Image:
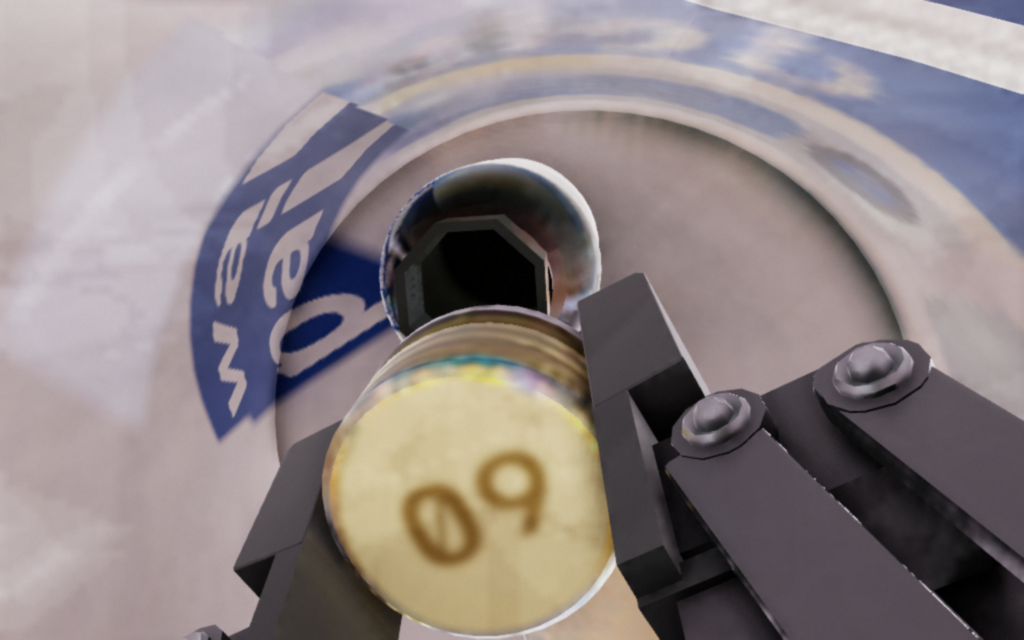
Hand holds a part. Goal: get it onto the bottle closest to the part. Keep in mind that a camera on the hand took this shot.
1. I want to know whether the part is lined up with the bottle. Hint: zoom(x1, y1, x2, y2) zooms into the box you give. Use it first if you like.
zoom(300, 100, 840, 640)
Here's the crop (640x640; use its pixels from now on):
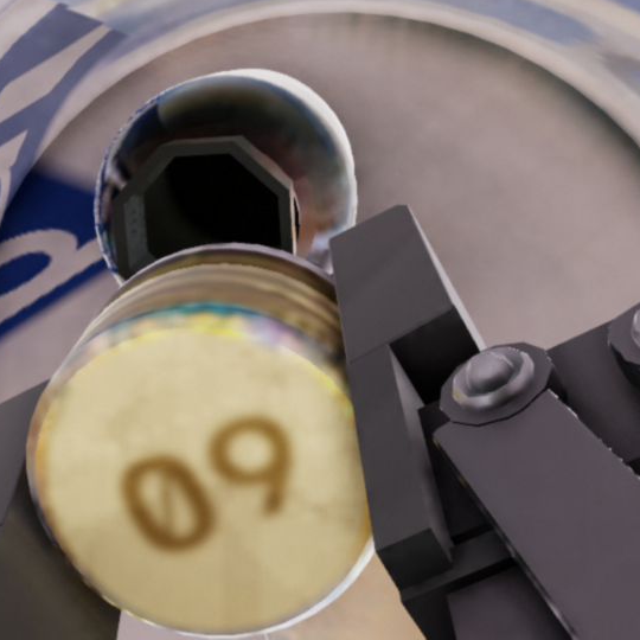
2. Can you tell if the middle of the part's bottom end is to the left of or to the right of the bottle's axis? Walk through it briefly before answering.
Leading end at (233, 388), bottle at (203, 232)
Gap along the axis ≈ 31.5 mm
Pushed straight on, it lands at (256, 310)
Its miss has a component of 52.8 px right
Scale that way ≈ 8.36 px/mm
Offset = 52.8 / 8.36 = 6.3 mm
Final answer: Right
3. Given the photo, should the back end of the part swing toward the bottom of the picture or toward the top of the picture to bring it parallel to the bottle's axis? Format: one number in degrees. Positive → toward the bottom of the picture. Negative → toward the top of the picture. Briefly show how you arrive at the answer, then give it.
Leading end at (233, 388)
10 mm back along its center line: (220, 438)
If it were straight, that would be at (223, 425)
The difference has a component of 14.0 px toward the bottom of the picture
At about 12.04 px/mm, that's 14.0 / 12.04 = 1.2 mm
Its back end leans asin(1.2 / 10) = 7° that way, so its leading end points toward the top of the picture
Final answer: -7
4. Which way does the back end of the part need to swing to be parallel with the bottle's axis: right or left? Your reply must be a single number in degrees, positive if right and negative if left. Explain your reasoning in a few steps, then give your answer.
Leading end at (233, 388)
10 mm back along its center line: (220, 438)
If it were straight, that would be at (223, 425)
The difference has a component of 3.2 px left
At about 12.54 px/mm, that's 3.2 / 12.54 = 0.3 mm
Its back end leans asin(0.3 / 10) = 2° that way, so its leading end points right
Final answer: +2
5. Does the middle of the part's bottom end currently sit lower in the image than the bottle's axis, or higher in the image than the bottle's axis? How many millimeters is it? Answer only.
Lower, 9.4 mm
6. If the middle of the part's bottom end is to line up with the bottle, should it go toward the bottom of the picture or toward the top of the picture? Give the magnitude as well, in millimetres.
Up, 9.4 mm
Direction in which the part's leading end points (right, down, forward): [0.09, -0.28, 0.95]
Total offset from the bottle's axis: 11.3 mm
